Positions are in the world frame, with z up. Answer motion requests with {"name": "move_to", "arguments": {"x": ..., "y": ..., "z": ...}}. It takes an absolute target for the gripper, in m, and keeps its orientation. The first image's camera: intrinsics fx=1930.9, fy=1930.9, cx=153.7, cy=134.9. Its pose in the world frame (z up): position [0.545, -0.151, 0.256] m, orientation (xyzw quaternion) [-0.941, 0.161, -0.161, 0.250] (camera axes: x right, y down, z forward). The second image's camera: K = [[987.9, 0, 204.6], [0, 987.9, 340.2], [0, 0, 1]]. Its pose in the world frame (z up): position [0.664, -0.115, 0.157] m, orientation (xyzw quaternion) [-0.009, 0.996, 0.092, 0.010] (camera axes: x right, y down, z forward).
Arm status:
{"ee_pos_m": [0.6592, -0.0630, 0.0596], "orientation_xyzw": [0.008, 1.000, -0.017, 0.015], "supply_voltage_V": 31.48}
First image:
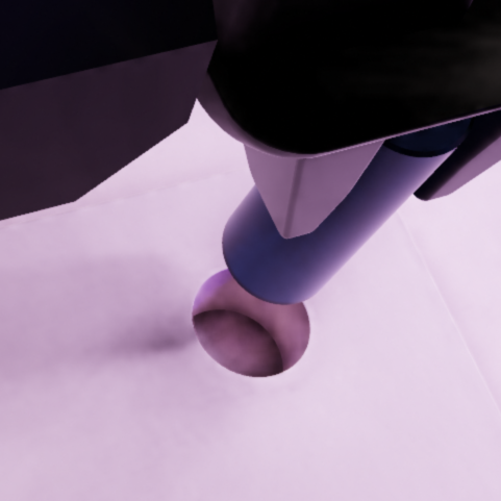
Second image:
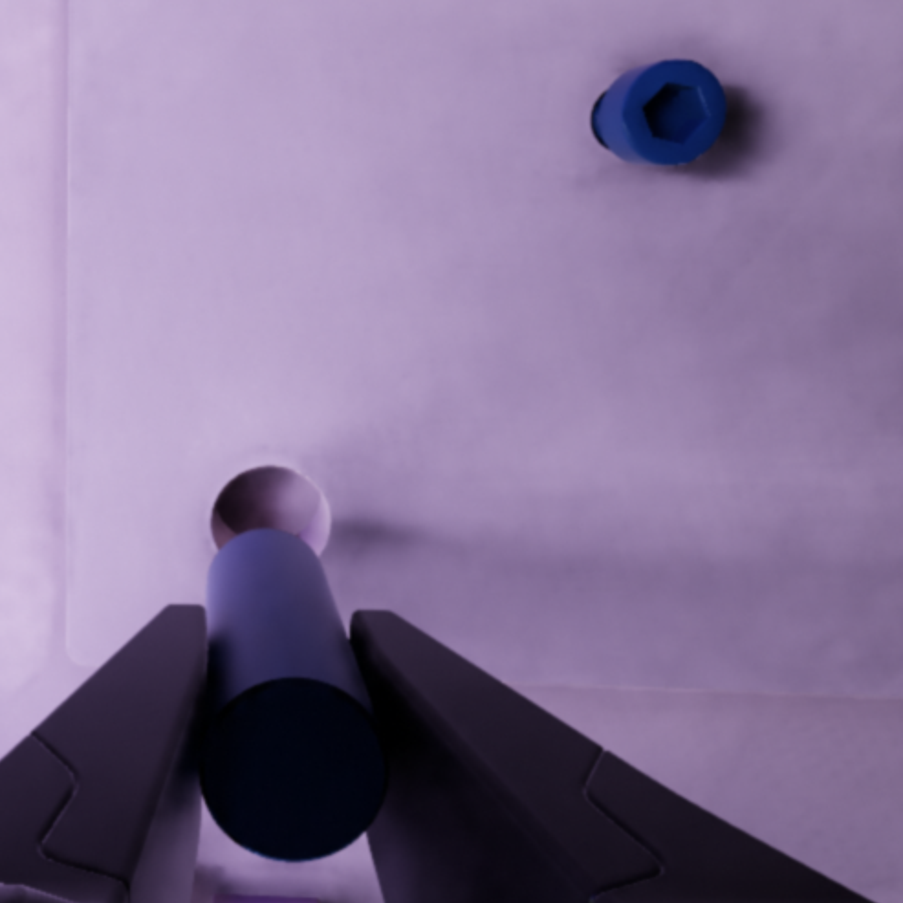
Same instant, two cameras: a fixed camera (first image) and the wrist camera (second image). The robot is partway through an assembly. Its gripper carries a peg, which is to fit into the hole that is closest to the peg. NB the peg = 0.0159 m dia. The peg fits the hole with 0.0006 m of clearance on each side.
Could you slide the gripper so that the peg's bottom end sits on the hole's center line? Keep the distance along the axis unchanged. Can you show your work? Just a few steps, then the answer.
Now at [0.6592, -0.0630, 0.0596]
Move by [-0.0012, -0.0034, 0.0000]
x: 0.6592 - 0.0012 = 0.6580
y: -0.0630 - 0.0034 = -0.0664
z: 0.0596 + 0.0000 = 0.0596
Answer: {"name": "move_to", "arguments": {"x": 0.6580, "y": -0.0664, "z": 0.0596}}
